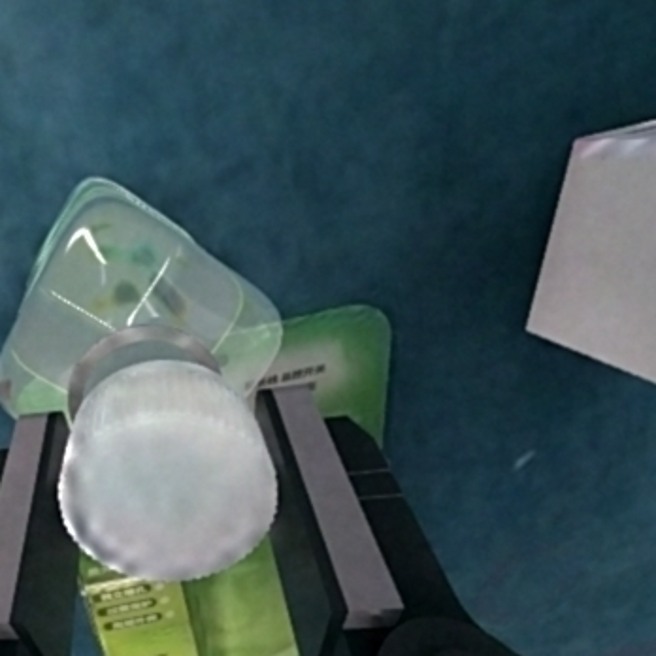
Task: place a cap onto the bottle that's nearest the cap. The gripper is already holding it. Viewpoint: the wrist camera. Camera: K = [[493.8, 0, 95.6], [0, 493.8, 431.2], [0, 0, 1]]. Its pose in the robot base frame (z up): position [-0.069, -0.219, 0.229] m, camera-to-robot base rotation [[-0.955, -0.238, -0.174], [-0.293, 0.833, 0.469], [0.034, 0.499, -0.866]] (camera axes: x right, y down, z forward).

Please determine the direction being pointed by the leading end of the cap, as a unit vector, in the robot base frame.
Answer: [-0.11, -0.05, -0.99]
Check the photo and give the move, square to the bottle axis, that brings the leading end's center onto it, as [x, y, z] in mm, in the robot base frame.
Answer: [0.9, 0.1, 0.0]
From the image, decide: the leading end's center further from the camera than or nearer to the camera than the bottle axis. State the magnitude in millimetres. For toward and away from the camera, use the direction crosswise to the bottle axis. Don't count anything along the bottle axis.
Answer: Further, 0.4 mm
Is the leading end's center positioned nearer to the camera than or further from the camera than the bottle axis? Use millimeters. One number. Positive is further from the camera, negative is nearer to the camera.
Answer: 0.4
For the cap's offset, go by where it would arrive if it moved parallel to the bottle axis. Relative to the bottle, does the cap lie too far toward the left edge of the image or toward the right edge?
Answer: It lies too far toward the right edge.
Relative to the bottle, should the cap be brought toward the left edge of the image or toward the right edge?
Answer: It should be brought toward the left edge.
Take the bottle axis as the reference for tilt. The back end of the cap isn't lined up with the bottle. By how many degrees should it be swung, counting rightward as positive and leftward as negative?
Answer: +7°
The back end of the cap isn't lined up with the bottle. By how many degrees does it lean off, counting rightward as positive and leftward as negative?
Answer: -7°
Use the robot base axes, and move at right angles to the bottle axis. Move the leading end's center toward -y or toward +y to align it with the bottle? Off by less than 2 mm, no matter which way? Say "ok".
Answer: ok
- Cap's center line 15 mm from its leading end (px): [165, 498]
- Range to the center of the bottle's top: 10.1 cm
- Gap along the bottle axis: 16.3 mm
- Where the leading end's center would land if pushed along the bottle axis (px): [150, 402]
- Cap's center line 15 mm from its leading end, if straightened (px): [177, 496]
